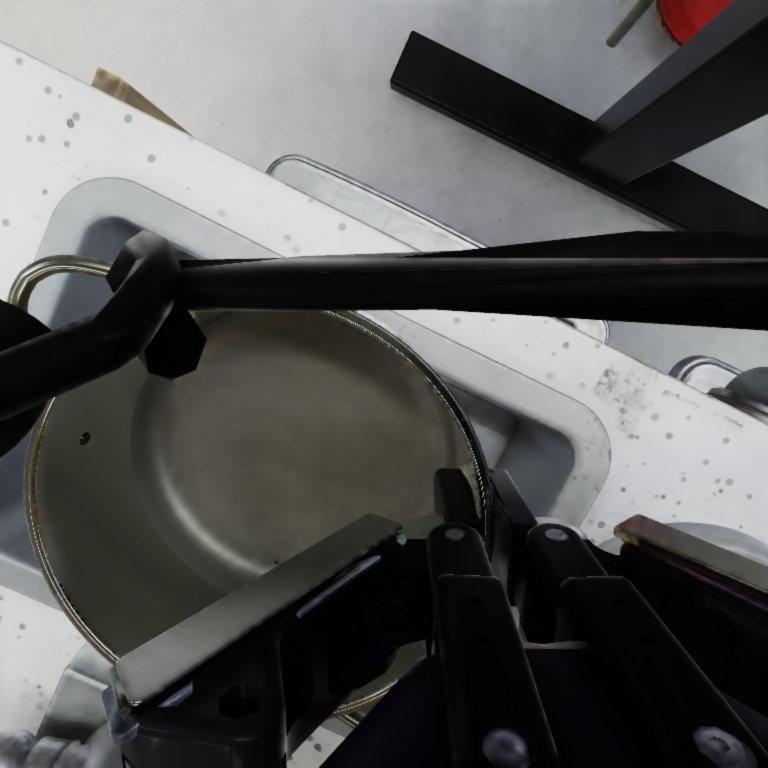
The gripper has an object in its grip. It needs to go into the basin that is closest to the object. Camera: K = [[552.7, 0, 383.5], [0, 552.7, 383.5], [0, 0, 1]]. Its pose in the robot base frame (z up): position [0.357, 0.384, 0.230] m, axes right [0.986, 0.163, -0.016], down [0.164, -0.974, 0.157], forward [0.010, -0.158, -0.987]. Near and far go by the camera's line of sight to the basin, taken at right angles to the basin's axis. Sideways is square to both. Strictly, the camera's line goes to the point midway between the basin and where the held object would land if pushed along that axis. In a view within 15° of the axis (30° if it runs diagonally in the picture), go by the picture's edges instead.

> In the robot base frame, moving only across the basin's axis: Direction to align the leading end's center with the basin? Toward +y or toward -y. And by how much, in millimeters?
-y, 29.7 mm
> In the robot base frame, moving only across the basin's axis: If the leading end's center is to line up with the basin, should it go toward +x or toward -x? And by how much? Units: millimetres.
-x, 14.2 mm
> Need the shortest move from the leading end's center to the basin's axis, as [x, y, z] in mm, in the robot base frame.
[-14.2, -29.7, 0.0]
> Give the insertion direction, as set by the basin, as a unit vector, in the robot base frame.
[0.00, 0.00, -1.00]
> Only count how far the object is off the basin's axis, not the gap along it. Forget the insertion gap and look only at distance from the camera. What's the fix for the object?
Move it away from the camera.
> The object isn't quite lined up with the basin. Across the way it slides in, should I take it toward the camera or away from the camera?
away
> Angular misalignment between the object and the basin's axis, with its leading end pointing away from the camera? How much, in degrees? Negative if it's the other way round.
-6
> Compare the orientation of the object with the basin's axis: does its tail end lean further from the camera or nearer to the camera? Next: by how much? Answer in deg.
Further, 6°
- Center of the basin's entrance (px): (269, 493)
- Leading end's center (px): (301, 449)
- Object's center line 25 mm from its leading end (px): (285, 475)
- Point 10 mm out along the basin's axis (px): (263, 501)
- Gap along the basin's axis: 25.3 mm
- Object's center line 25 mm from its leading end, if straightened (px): (289, 469)
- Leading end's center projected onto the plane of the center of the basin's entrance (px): (311, 432)
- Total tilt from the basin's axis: 6°
